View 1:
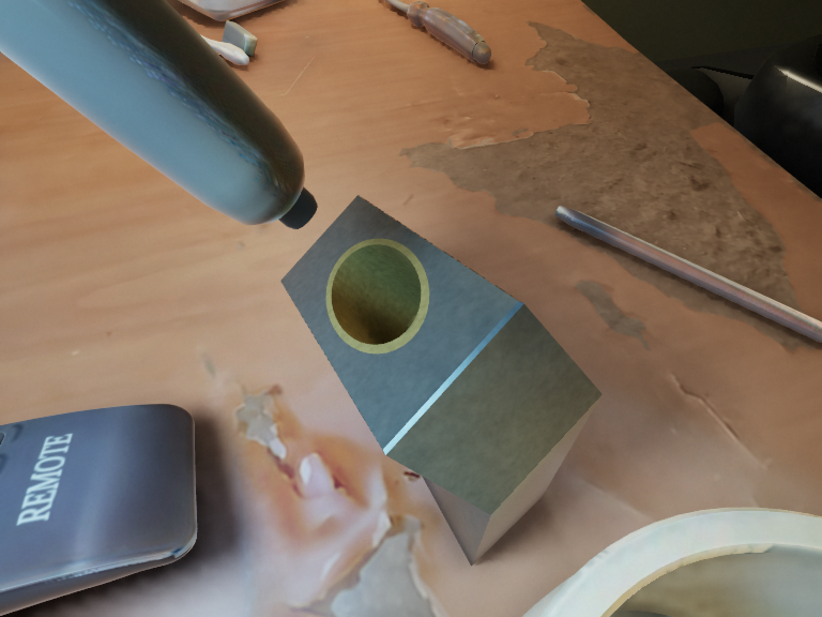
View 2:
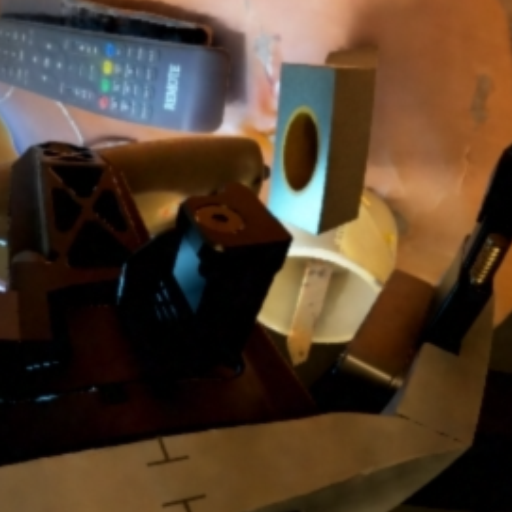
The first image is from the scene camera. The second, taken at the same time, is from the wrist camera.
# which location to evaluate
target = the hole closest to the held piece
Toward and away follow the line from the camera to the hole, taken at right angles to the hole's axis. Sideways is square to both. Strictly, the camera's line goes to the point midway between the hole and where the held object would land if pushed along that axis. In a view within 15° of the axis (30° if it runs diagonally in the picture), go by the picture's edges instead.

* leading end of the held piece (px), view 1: (305,215)
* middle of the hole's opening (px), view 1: (371,289)
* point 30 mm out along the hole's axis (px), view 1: (268,200)
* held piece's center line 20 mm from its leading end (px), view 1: (214,136)
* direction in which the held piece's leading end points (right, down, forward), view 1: [0.61, 0.53, 0.59]
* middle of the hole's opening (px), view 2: (300,152)
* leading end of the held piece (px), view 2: (265,171)
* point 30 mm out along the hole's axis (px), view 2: (253,160)
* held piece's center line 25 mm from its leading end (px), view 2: (219,179)
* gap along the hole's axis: 24.7 mm
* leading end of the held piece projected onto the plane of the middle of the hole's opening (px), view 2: (303,164)
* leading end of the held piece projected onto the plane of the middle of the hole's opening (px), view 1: (388,289)

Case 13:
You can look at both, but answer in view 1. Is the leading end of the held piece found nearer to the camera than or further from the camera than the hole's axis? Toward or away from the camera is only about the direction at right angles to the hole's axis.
nearer
